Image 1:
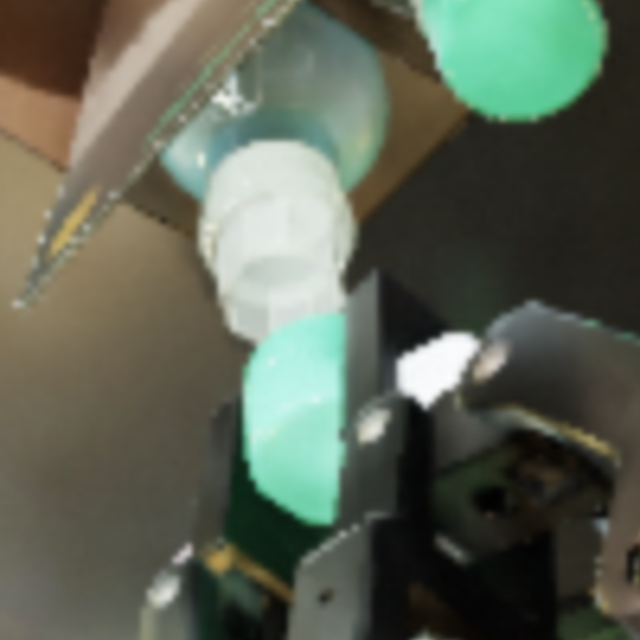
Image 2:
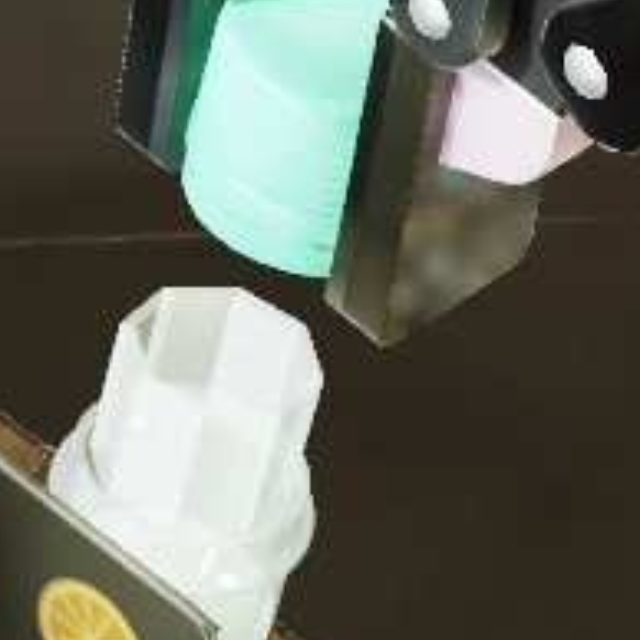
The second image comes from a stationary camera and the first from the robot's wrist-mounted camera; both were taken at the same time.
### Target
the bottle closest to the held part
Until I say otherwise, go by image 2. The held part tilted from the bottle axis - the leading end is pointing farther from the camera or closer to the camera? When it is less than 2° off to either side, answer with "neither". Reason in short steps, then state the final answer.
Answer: If it were straight, the held part would be seen about 52° from end-on
It's seen about 53° from end-on
Its rear end leans 53 - 52 = 1° farther from the camera, so its leading end points closer to the camera
Final answer: neither

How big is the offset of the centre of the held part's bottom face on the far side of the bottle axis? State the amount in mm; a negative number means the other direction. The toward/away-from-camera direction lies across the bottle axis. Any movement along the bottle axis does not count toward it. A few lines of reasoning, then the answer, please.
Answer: Image 2: leading end at (307, 197), bottle at (222, 351)
Image 1: leading end at (326, 380), bottle at (281, 297)
Let g be the gap along the axis, d the offset away from image 2's camera, and s the offset to the right in image 2
s ≈ 4.1 mm
In image 2 it looks 16.4 mm out along the axis: 0.77 g + 0.63 d = 16.4
In image 1 it looks 6.1 mm across the axis (right is positive): 0.98 d - 0.19 s = 6.1
Solving: g = 15.6 mm, d = 7.0 mm
Final answer: +7.0

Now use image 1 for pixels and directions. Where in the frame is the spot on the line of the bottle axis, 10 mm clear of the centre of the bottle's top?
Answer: (283, 333)

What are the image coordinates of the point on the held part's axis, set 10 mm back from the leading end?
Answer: (331, 421)

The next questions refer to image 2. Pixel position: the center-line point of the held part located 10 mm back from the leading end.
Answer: (328, 116)

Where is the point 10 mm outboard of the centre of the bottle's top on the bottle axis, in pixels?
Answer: (242, 273)

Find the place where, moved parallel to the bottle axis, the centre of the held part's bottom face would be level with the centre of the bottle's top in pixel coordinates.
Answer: (274, 318)

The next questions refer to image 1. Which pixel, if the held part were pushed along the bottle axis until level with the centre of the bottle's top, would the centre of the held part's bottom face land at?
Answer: (320, 322)
